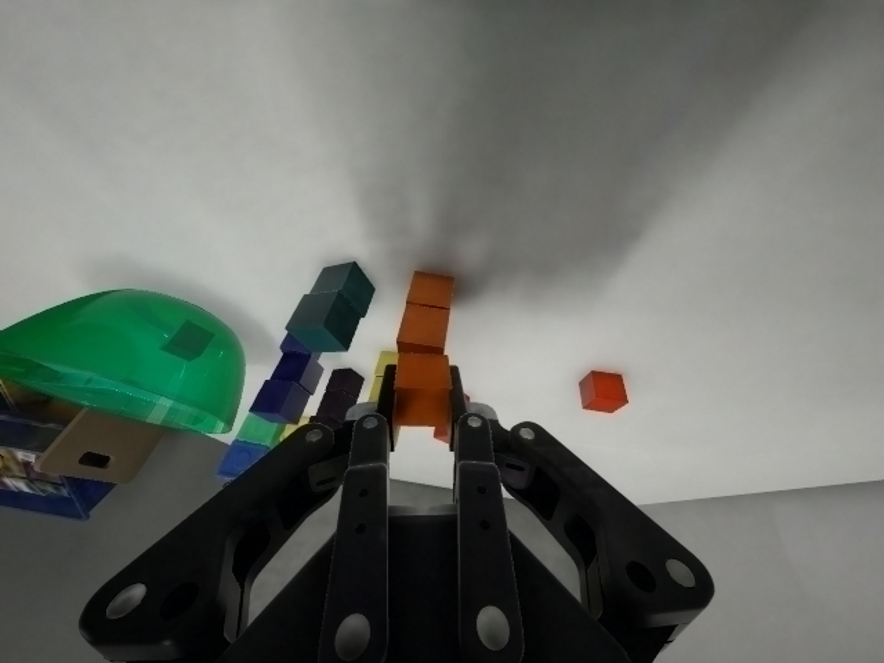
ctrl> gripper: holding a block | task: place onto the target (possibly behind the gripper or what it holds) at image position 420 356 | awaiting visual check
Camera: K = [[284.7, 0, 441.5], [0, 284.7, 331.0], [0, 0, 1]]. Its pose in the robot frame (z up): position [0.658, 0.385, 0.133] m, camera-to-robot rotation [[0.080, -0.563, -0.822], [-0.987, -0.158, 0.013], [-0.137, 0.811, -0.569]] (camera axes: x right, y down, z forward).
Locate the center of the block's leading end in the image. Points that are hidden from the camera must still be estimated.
(422, 372)
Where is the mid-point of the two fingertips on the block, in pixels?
(422, 379)
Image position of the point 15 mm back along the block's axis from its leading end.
(422, 392)
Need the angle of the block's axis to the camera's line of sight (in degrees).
40
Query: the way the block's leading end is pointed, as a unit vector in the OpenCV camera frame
[-0.05, -0.53, 0.85]
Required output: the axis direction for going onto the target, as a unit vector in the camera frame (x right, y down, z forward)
[0.14, -0.81, 0.57]
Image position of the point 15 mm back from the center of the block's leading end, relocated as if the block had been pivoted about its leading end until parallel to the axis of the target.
(417, 398)
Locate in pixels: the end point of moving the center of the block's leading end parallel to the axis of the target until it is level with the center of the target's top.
(425, 357)
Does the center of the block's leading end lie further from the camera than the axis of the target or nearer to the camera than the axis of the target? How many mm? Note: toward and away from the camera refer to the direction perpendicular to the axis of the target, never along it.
0.5 mm nearer
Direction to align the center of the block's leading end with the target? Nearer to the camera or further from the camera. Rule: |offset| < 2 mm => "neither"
neither
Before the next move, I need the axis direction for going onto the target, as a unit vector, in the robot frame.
[0.00, 0.00, -1.00]
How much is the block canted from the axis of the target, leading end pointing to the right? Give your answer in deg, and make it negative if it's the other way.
-7
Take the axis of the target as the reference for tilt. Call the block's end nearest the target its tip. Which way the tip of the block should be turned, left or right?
It should be turned to the right.
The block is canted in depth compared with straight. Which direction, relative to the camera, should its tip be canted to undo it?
Toward the camera
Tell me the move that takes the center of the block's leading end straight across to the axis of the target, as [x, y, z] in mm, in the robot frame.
[-0.3, 2.9, 0.0]
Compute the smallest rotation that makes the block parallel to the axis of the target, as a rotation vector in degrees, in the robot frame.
[-9, -24, 0]
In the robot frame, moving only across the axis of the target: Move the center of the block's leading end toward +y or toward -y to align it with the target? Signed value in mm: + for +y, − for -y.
2.9
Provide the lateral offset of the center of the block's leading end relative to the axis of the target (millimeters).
2.9
